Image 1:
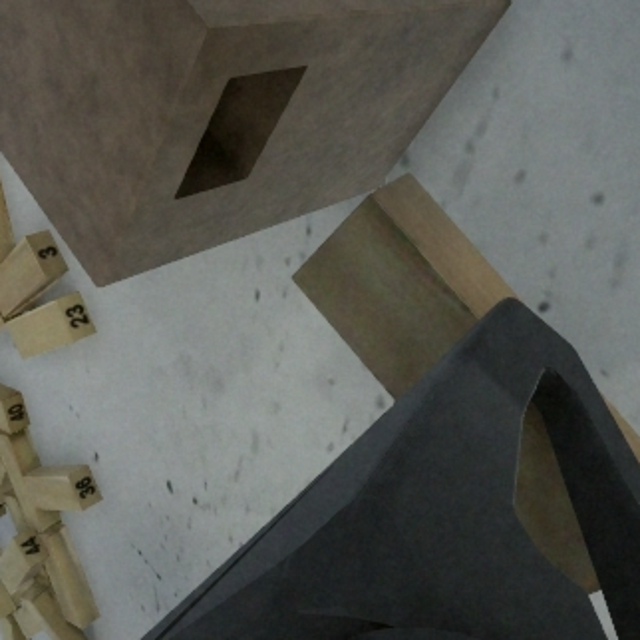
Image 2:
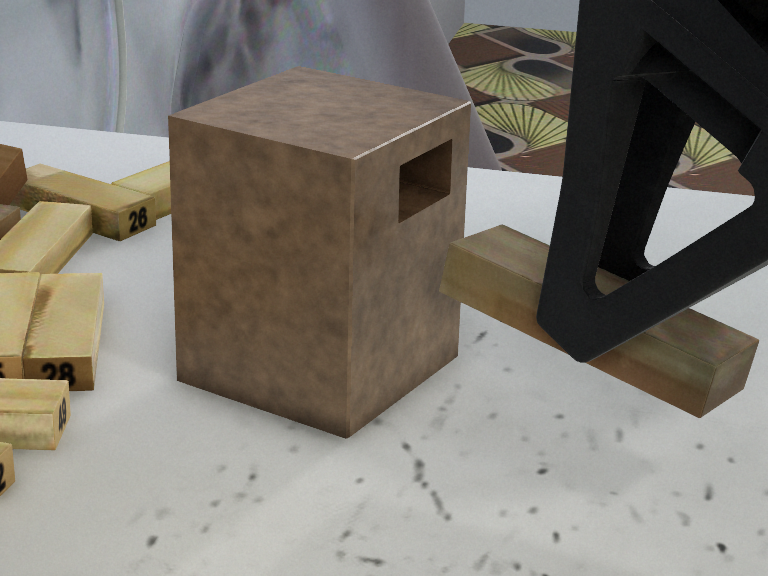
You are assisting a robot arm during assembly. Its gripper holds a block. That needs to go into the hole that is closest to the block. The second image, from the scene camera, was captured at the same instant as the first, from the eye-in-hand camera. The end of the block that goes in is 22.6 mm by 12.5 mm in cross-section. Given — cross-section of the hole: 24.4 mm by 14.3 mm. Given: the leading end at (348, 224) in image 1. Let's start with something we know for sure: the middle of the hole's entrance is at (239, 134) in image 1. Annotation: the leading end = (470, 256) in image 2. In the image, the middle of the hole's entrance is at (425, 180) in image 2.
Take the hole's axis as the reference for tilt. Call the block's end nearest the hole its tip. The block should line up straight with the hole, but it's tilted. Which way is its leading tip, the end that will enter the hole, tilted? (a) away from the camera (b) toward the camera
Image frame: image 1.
b

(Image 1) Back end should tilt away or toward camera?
toward

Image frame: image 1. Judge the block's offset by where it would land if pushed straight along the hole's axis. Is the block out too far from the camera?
Yes

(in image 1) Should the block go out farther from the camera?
No

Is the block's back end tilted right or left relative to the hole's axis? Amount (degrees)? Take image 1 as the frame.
Right, 1 degree

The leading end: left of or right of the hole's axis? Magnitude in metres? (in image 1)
Right, 0.0042 m

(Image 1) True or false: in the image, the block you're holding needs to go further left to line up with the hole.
True

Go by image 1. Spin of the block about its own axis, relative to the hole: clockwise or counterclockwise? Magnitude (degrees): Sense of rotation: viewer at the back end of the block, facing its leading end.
Clockwise, 5 degrees

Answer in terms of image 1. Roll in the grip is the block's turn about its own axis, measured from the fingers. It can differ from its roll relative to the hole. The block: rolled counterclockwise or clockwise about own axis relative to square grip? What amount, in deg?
Counterclockwise, 6 degrees

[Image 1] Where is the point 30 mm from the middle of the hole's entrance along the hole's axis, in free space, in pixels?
(367, 293)

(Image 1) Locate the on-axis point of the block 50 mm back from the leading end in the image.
(558, 469)

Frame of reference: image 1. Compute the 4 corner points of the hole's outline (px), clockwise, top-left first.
(229, 76), (308, 65), (246, 179), (172, 200)

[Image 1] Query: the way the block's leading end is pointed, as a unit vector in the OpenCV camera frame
[-0.65, -0.76, 0.05]

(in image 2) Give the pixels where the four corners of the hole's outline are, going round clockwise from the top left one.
(399, 165), (452, 138), (450, 194), (397, 224)

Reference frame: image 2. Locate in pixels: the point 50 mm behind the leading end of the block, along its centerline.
(660, 344)

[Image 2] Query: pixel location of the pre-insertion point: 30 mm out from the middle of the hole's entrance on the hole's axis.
(540, 207)

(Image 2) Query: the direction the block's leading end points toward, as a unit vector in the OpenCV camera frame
[-0.78, -0.39, 0.49]

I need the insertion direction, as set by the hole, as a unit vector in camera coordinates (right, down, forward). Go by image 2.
[-0.85, -0.24, 0.48]

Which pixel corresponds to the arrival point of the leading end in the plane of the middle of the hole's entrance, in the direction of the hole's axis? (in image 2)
(409, 240)

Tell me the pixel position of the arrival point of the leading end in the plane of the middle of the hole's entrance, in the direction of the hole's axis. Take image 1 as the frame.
(287, 149)
